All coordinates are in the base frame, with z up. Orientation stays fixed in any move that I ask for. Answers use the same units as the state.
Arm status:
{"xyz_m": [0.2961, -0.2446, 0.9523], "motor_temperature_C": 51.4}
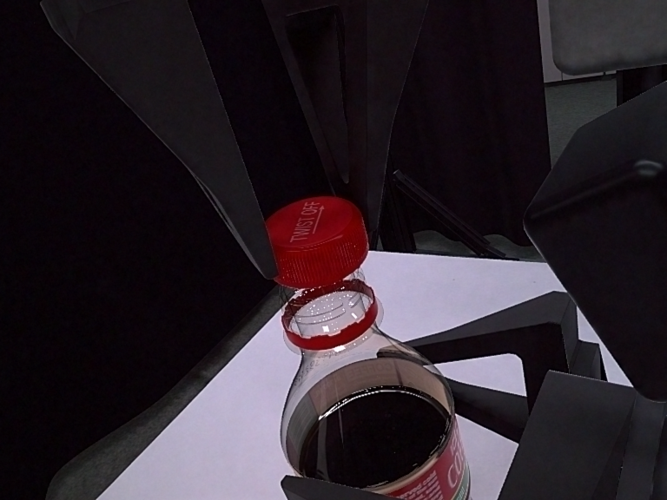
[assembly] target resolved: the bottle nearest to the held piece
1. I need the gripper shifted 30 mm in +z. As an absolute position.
[0.2961, -0.2446, 0.9823]

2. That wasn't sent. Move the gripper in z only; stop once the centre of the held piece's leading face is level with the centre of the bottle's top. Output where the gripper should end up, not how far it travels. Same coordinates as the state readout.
[0.2961, -0.2446, 0.9453]
